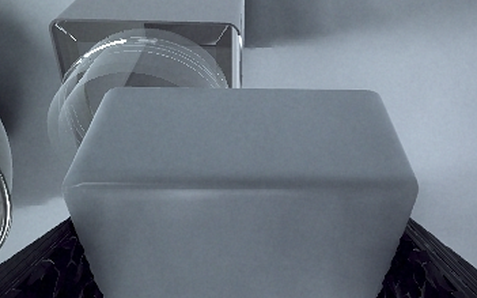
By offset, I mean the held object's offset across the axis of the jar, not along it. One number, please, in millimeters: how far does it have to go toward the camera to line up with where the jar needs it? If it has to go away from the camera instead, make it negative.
-11.2 mm

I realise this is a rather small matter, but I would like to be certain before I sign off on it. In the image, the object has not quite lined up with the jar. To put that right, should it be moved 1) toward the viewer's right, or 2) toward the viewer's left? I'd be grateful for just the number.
2

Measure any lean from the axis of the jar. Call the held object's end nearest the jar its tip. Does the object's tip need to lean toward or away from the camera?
It needs to lean away from the camera.

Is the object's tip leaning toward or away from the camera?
It's leaning toward the camera.

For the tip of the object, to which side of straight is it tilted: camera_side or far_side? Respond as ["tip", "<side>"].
["tip", "camera_side"]
